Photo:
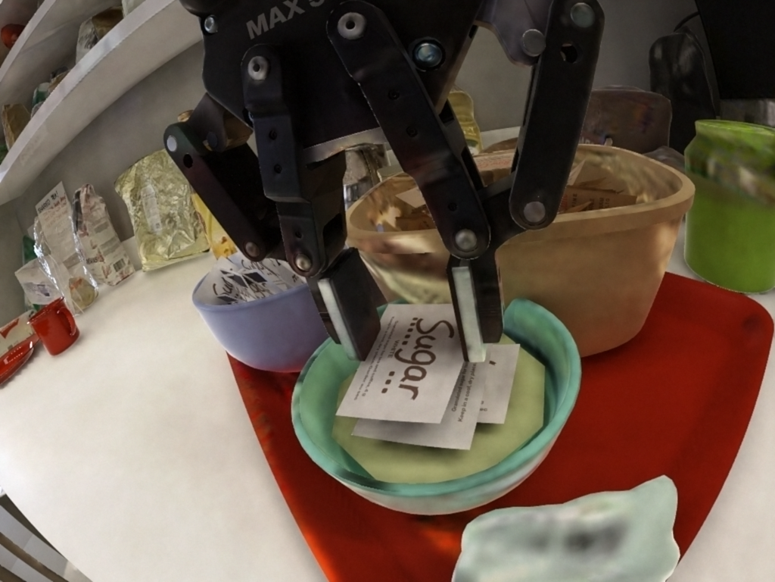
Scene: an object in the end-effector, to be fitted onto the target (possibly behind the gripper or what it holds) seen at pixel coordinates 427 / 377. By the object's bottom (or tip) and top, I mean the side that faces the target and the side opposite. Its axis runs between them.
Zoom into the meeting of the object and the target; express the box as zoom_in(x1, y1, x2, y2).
zoom_in(290, 280, 500, 490)
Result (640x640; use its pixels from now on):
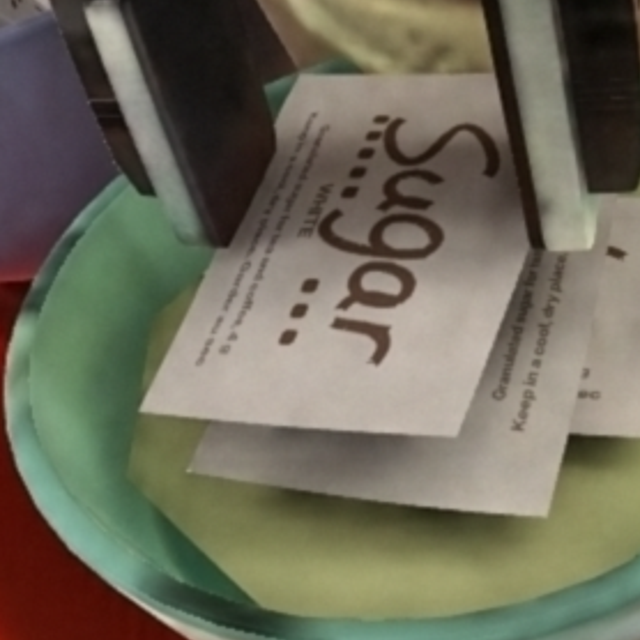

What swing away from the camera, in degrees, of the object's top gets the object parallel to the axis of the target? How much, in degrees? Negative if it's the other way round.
-0.4

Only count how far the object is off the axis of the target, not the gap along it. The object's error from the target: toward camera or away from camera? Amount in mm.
Away from camera, 1.5 mm.

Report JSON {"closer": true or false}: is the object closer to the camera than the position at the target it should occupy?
{"closer": false}

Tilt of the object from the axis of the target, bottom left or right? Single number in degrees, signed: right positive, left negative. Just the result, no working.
-0.4
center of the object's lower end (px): (381, 222)
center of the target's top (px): (417, 297)
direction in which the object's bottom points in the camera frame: [0.24, 0.87, 0.43]
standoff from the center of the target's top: 11.4 mm
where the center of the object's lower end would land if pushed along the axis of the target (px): (399, 293)
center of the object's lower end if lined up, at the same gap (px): (399, 225)
